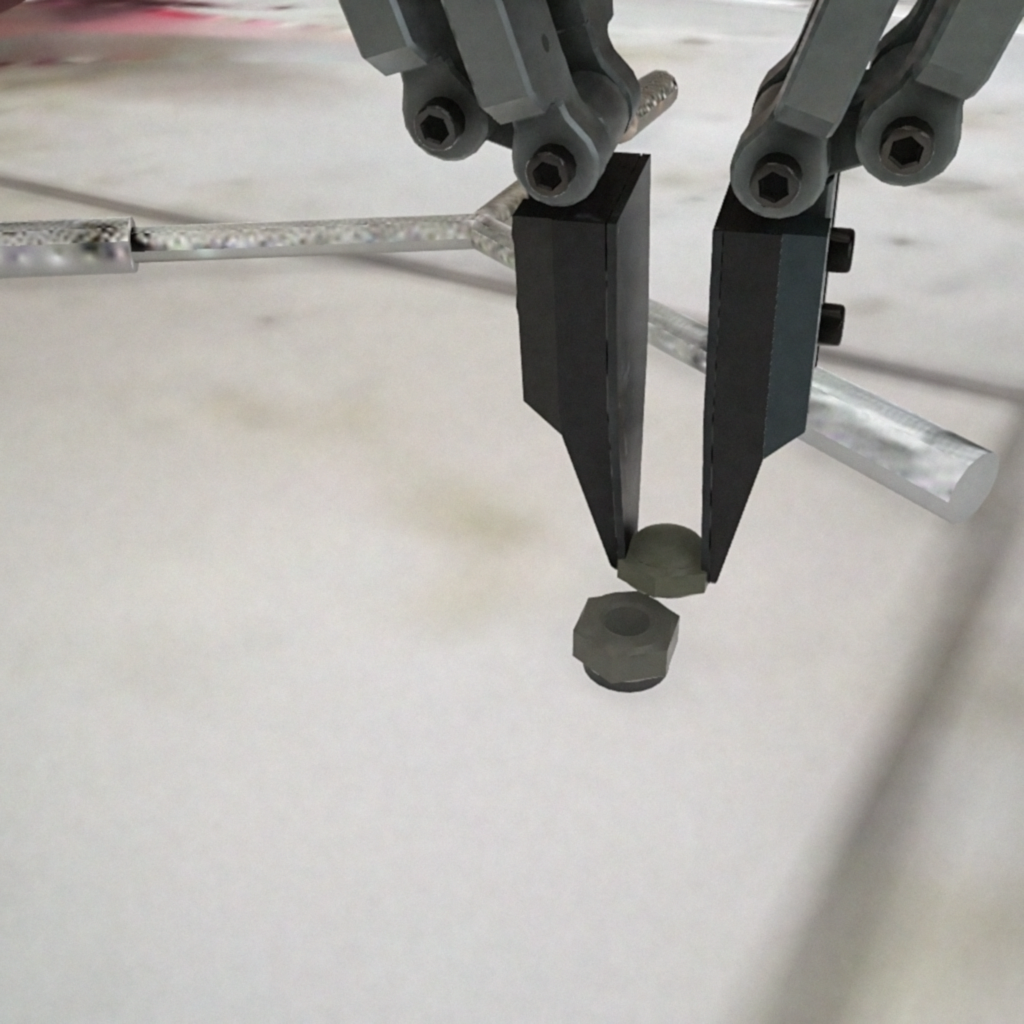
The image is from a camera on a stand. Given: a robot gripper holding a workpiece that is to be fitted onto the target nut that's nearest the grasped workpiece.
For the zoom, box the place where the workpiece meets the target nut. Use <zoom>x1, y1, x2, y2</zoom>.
<zoom>510, 420, 800, 710</zoom>
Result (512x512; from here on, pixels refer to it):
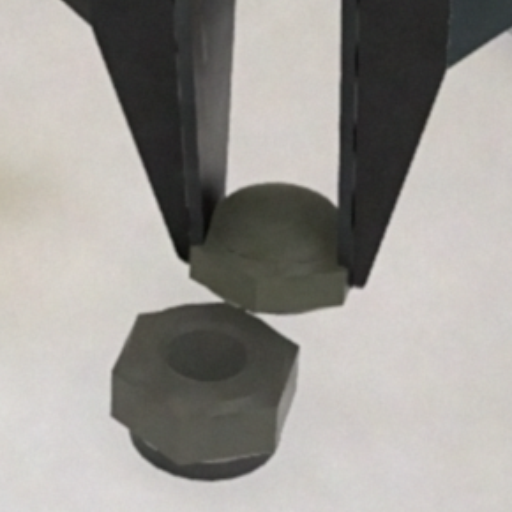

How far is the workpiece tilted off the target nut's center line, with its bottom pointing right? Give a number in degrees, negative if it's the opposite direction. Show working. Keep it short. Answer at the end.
Bottom at (274,278)
10 mm back along its center line: (283,172)
If it were straight, that would be at (282,180)
The difference has a component of 0.3 px right
At about 12.37 px/mm, that's 0.3 / 12.37 = 0.0 mm
Its top leans asin(0.0 / 10) = 0° that way
=> 0

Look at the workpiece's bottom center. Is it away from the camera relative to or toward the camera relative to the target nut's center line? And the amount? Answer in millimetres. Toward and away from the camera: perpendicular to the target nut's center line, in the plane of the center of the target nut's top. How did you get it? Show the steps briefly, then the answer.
Bottom at (274,278), target nut at (207,350)
Gap along the axis ≈ 3.0 mm
Pushed straight on, it lands at (272,306)
Its miss has a component of 48.0 px away from the camera
Scale that way ≈ 7.43 px/mm
Offset = 48.0 / 7.43 = 6.5 mm
=> away, 6.5 mm

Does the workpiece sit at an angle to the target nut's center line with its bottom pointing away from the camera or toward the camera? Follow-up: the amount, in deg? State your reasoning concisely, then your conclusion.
If it were straight, the workpiece would be seen about 53° from end-on
It's seen about 60° from end-on
Its top leans 60 - 53 = 7° away from the camera, so its bottom points toward the camera
=> toward, 7°

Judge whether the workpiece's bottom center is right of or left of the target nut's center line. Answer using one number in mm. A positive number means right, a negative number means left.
5.1

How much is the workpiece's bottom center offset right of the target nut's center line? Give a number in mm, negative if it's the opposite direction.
5.1
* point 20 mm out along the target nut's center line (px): (219,148)
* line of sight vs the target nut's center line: 51°
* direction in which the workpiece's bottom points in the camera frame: [-0.01, 0.89, 0.45]
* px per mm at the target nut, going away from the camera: 7.6
